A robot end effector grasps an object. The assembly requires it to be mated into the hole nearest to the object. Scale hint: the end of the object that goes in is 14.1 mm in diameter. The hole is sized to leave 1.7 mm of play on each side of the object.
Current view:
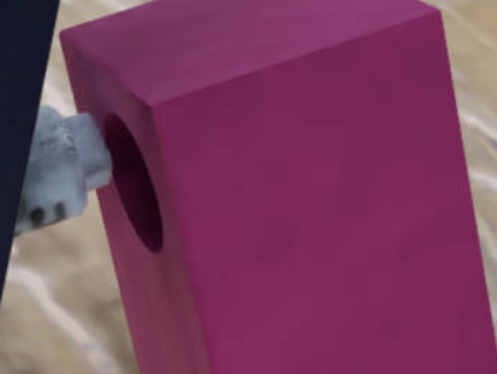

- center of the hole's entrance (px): [132, 182]
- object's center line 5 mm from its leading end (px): [61, 159]
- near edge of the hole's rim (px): [150, 177]
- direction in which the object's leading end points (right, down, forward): [0.95, -0.30, 0.13]
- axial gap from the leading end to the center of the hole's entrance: 1.5 mm
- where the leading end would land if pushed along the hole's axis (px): [112, 142]
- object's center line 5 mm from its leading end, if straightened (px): [61, 159]
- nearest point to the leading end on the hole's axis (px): [121, 186]

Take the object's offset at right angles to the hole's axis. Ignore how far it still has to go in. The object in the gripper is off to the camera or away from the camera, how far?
Away from the camera, 3.1 mm.

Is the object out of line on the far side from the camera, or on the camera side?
On the far side from the camera, 3.1 mm.
